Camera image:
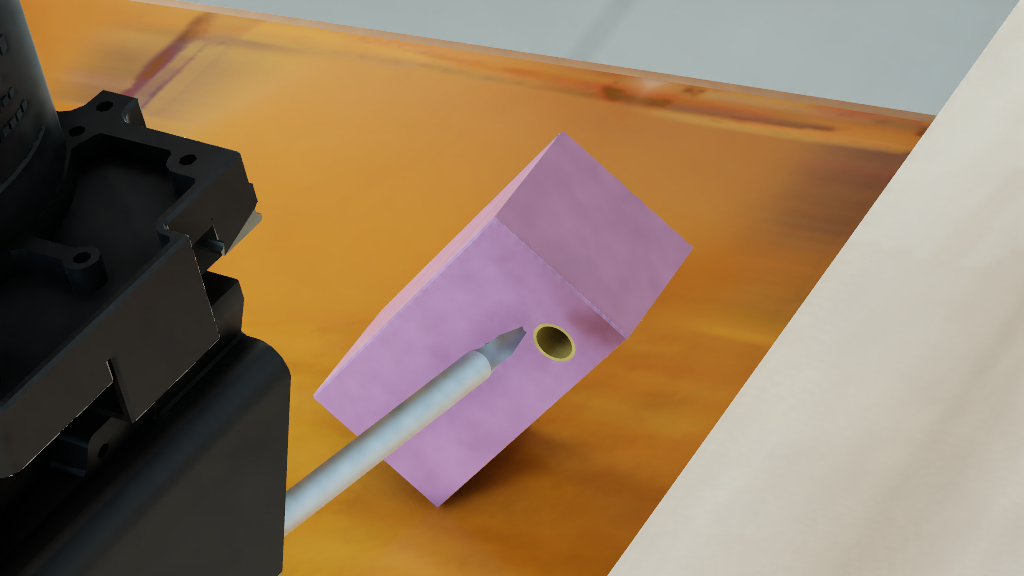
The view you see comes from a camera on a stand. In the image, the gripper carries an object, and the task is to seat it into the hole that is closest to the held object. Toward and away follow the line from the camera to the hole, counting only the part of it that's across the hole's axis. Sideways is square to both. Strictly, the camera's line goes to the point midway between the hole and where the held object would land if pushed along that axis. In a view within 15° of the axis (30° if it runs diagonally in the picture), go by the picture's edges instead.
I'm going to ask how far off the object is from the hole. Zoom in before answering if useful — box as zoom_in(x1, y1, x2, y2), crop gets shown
zoom_in(410, 200, 670, 460)
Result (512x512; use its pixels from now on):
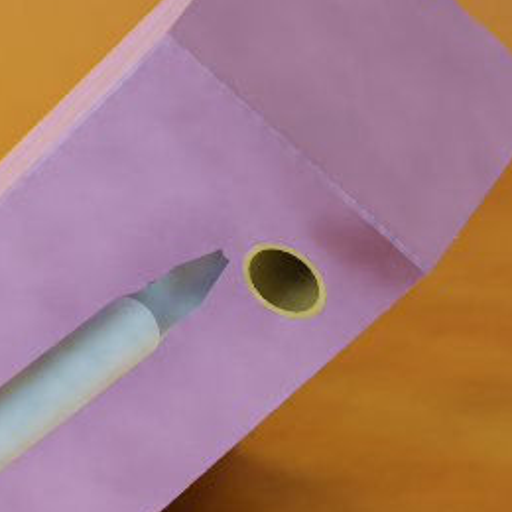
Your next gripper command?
Tilt the object's tail end 11.1 degrees right, pivoting on its leading end. Move the object 6 mm right and 6 mm away from the camera. Then push it straight in.
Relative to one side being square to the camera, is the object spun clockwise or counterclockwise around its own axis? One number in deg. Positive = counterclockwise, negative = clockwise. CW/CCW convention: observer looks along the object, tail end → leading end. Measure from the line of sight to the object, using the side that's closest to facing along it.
-3.8
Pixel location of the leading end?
(221, 257)
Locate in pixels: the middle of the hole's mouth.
(284, 280)
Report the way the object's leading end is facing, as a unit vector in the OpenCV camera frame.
[0.58, -0.44, 0.68]
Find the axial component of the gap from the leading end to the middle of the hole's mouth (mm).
8 mm
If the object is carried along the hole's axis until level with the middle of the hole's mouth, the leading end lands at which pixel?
(261, 204)
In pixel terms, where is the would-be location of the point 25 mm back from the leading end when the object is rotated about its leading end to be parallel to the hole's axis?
(90, 430)
